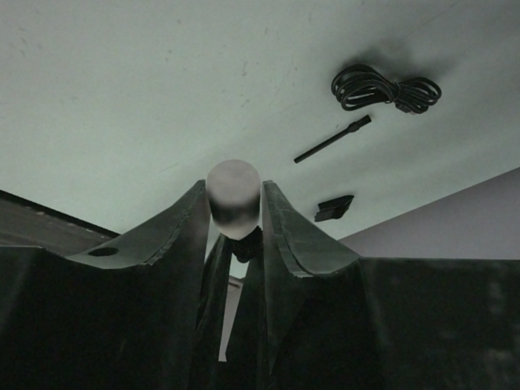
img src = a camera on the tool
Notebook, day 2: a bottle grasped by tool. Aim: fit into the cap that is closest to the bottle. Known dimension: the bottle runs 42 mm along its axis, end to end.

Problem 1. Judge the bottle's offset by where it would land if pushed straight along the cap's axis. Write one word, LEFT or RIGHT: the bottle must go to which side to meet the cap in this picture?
RIGHT

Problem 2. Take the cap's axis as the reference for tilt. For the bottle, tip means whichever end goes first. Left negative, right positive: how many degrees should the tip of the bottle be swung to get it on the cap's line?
-5°

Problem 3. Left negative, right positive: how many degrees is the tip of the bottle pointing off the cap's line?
5°

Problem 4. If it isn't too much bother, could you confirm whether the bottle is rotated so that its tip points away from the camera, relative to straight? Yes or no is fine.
Yes
